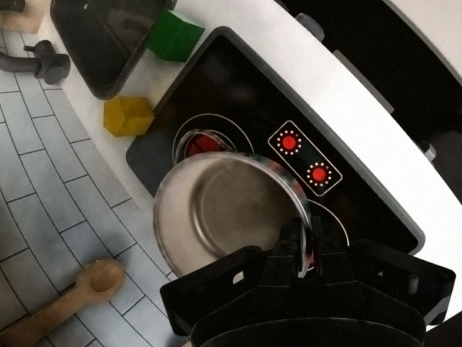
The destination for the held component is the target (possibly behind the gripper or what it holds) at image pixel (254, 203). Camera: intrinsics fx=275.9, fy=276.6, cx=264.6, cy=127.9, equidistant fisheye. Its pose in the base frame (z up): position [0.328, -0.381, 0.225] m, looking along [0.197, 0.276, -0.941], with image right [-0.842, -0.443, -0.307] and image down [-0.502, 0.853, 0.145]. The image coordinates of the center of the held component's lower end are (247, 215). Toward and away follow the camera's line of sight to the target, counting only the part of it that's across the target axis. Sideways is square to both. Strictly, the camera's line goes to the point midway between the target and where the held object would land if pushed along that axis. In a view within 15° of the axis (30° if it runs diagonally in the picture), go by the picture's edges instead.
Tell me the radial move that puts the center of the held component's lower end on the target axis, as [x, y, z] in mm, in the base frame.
[1.8, -1.2, 0.0]
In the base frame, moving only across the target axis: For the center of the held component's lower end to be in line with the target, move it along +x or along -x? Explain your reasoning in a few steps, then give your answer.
Move right ≈ -1.9 mm, along [-0.99, 0.16, 0.00]
Move farther from the camera ≈ -0.9 mm, along [0.16, 0.99, 0.00]
x: -1.9 × -0.99 + -0.9 × 0.16 = 1.7 mm
Answer: +x
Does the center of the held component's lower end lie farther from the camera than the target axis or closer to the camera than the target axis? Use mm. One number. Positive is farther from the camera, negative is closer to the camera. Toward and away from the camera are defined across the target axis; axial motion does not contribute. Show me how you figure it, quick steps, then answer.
Leading end at (247, 215), target at (254, 203)
Gap along the axis ≈ 21.3 mm
Pushed straight on, it lands at (255, 205)
Its miss has a component of 0.8 px farther from the camera
Scale that way ≈ 0.92 px/mm
Offset = 0.8 / 0.92 = 0.9 mm
Answer: 0.9
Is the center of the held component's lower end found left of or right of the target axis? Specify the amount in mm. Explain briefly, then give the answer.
Leading end at (247, 215), target at (254, 203)
Gap along the axis ≈ 21.3 mm
Pushed straight on, it lands at (255, 205)
Its miss has a component of 2.1 px right
Scale that way ≈ 1.08 px/mm
Offset = 2.1 / 1.08 = 1.9 mm
Answer: 1.9 mm right
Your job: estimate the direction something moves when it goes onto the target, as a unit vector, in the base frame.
[0.00, 0.00, -1.00]
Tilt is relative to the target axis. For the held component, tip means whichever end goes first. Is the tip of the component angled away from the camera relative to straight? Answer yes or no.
yes
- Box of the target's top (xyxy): [127, 31, 421, 324]
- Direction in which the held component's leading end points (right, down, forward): [0.26, -0.03, 0.97]
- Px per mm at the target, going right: 1.1
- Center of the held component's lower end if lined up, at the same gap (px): (246, 213)
